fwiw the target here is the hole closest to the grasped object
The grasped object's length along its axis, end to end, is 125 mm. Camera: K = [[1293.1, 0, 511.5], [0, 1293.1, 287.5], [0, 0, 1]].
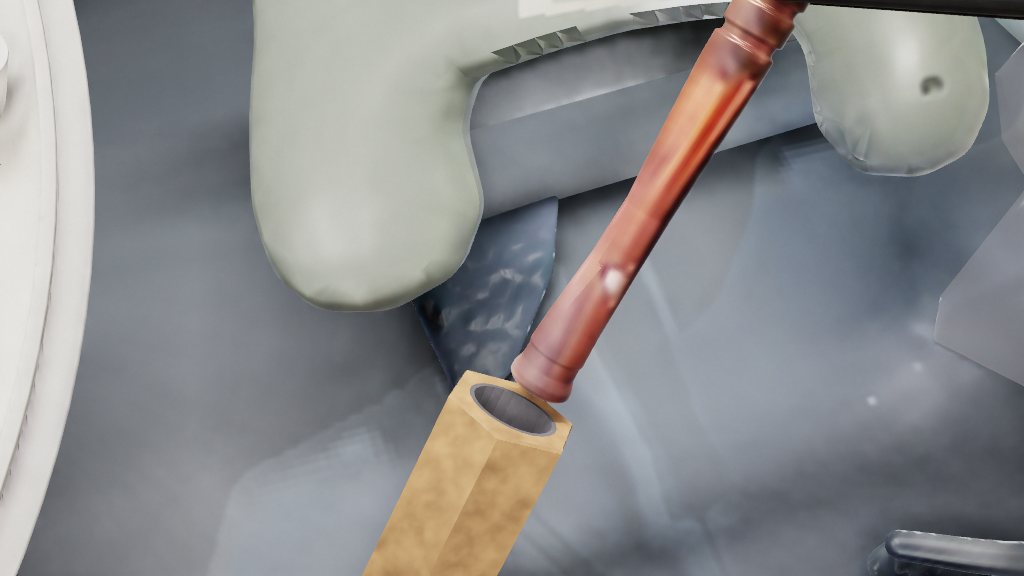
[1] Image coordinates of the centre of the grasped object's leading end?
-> (536, 388)
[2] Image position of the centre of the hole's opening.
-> (513, 409)
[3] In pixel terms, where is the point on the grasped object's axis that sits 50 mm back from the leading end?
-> (680, 149)
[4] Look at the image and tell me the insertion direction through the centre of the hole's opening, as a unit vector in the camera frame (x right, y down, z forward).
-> [-0.41, 0.85, 0.33]
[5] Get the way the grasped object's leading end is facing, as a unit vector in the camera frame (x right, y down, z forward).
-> [-0.46, 0.80, 0.39]
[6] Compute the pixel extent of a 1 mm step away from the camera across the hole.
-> 2.3
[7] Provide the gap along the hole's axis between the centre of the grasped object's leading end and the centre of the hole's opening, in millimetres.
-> 3.6 mm
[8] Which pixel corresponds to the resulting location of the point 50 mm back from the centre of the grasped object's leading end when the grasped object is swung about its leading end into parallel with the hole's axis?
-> (664, 136)
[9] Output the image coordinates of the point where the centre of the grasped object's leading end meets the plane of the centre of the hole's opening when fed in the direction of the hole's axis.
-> (527, 405)
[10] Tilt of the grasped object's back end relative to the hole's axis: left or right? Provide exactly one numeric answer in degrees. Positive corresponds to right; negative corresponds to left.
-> 4
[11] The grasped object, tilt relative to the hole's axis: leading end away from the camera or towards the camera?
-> Away
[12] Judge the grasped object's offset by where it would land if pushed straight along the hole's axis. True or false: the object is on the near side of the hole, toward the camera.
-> False
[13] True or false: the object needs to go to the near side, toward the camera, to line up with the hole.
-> True
